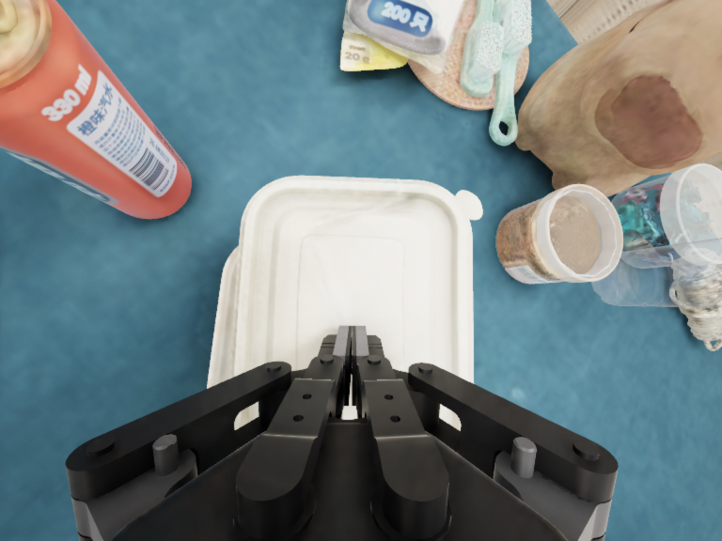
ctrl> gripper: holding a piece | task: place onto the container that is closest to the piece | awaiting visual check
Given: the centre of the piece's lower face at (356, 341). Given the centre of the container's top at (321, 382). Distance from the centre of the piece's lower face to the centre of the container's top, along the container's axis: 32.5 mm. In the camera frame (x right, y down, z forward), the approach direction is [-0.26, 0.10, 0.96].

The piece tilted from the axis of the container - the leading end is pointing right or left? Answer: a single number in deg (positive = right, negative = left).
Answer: 14

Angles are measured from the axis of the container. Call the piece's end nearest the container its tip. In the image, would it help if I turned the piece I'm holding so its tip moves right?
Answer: No

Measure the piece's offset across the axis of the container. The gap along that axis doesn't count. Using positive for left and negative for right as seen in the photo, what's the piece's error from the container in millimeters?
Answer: -15 mm

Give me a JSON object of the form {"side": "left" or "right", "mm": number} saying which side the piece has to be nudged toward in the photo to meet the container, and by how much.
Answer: {"side": "left", "mm": 15}

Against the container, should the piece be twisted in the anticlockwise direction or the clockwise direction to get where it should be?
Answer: clockwise

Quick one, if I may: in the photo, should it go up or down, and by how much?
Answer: Down, 29 mm

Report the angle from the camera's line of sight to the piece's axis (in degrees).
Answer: 8°

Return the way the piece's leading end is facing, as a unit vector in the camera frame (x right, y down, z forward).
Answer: [-0.02, 0.10, 1.00]

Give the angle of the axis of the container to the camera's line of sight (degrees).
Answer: 16°

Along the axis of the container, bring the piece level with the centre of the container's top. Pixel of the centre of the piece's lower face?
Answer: (344, 335)
